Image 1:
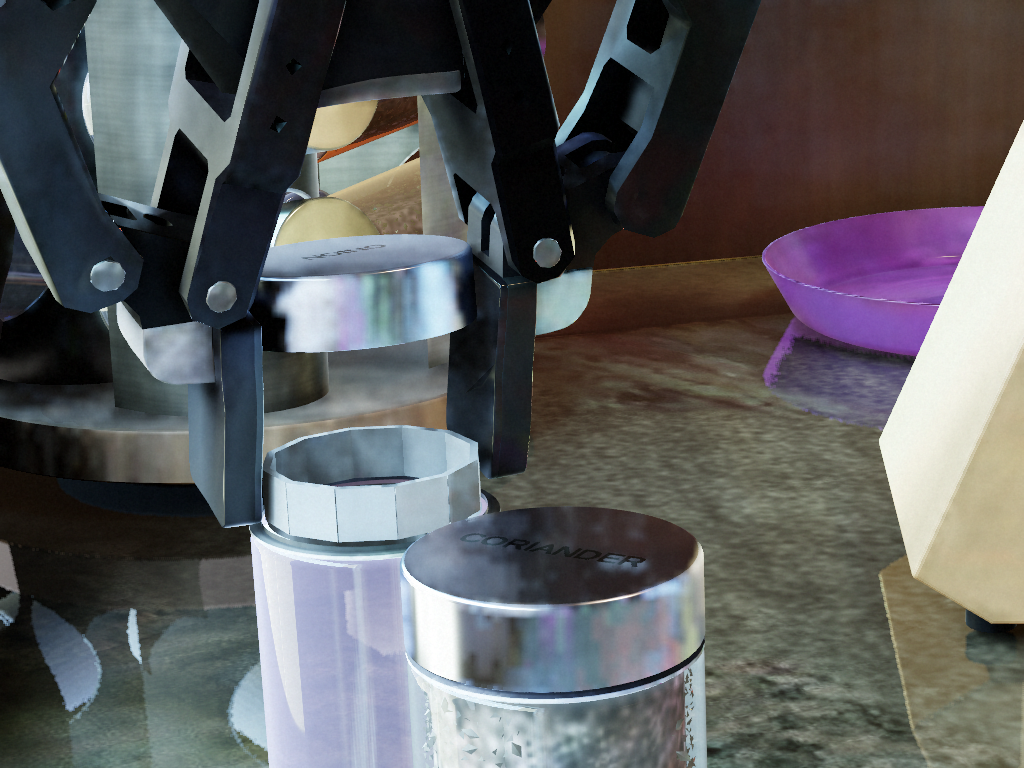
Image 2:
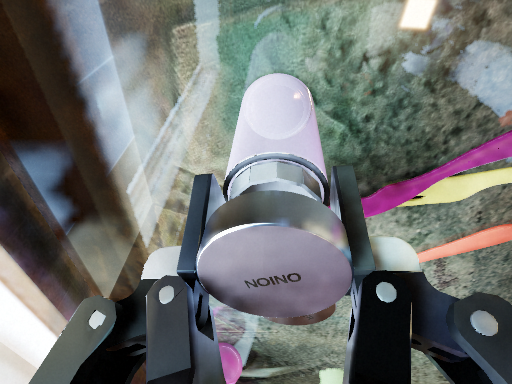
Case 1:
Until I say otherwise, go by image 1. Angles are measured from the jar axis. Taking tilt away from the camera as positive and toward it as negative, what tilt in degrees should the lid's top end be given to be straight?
-3°
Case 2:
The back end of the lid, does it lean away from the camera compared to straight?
Yes
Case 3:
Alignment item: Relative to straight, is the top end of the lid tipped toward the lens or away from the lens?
The top end is tipped 3° away from the lens.
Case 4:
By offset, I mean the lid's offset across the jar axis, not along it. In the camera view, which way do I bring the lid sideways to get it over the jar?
To the right
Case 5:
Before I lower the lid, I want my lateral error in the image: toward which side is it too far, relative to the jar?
The left.
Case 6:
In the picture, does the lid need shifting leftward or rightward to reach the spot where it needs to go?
It needs shifting rightward.
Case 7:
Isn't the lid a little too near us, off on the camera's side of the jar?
No
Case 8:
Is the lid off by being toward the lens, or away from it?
Away from the lens, 9.2 mm.
